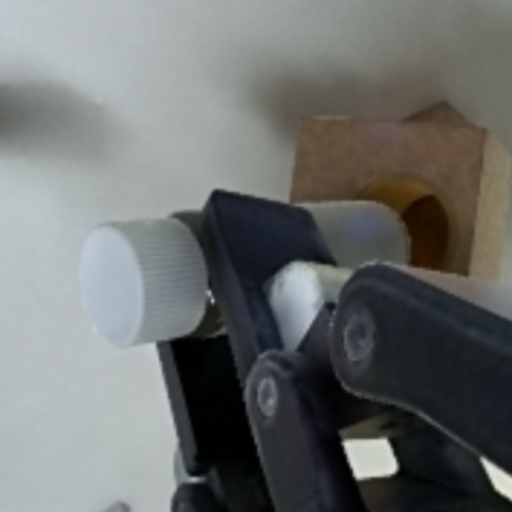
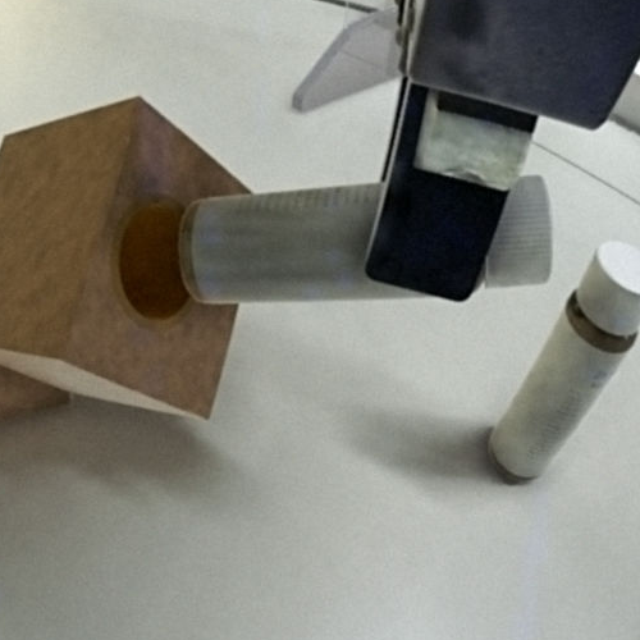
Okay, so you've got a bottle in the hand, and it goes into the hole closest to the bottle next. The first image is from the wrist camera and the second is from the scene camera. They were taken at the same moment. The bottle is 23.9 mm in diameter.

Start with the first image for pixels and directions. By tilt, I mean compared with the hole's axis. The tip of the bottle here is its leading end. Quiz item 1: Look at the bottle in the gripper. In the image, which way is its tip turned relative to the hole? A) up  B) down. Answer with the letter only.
A
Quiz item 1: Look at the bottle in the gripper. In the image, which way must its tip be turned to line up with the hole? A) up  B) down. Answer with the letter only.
B
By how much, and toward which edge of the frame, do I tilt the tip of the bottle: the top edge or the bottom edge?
6° toward the bottom edge
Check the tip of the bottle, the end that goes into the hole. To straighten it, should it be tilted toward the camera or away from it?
Away from it
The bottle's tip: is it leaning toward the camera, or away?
toward
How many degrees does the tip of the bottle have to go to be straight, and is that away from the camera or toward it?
15°, away from the camera
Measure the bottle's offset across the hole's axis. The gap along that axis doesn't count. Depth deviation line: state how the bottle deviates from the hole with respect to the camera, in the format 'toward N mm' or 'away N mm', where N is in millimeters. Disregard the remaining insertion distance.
away 4.8 mm
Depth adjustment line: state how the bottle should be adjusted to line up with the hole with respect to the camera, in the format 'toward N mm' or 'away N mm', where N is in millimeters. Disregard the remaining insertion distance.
toward 4.8 mm
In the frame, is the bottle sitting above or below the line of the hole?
Below
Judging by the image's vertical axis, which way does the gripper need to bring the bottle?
Up
